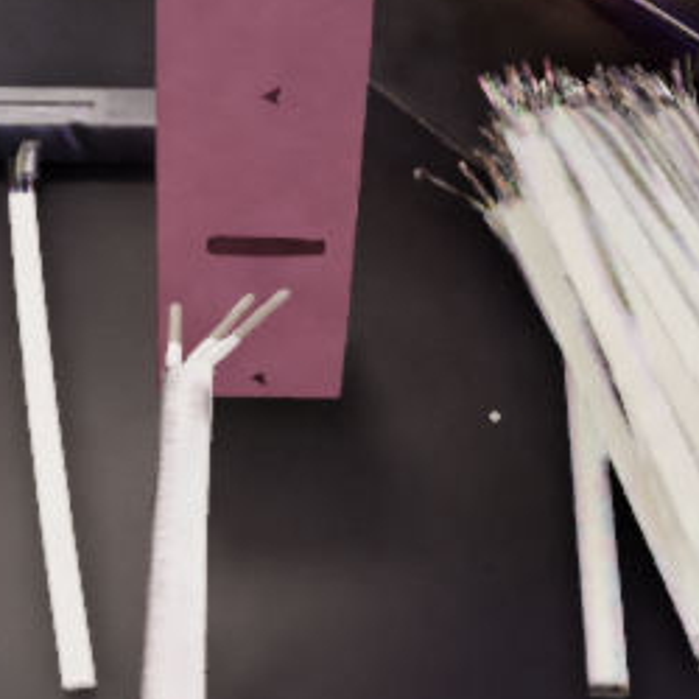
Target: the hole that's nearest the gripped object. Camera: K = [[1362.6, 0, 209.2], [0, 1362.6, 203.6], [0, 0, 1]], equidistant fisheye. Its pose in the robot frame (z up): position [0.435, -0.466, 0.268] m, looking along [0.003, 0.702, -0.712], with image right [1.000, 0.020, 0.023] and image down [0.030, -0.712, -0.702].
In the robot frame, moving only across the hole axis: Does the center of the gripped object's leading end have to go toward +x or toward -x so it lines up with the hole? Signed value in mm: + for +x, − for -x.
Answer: 8

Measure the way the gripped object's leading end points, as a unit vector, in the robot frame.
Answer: [-0.01, 0.97, -0.24]

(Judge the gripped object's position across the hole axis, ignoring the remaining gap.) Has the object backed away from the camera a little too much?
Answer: No

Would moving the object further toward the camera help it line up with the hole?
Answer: No

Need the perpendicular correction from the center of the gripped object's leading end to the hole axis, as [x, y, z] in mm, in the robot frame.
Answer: [8.0, -1.9, -7.4]

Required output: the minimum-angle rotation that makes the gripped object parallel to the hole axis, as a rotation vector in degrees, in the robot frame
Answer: [0, 0, -1]

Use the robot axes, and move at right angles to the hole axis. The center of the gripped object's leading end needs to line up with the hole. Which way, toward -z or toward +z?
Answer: -z

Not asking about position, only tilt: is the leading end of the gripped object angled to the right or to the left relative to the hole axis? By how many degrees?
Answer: 0.7° left

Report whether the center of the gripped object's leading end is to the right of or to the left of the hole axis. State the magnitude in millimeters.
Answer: 8 mm left

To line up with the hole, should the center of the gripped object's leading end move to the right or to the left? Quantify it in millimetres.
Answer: 8 mm right

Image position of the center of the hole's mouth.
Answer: [266, 246]

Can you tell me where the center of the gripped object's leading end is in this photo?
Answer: [230, 300]

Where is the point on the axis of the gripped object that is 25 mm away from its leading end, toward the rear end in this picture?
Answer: [231, 382]

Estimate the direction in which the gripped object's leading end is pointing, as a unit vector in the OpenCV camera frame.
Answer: [0.00, -0.52, 0.85]

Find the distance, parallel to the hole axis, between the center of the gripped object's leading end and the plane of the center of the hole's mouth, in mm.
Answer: 31 mm

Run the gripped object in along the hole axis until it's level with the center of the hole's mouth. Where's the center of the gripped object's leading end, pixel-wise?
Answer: [230, 215]

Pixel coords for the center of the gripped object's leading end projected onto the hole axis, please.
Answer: [270, 333]
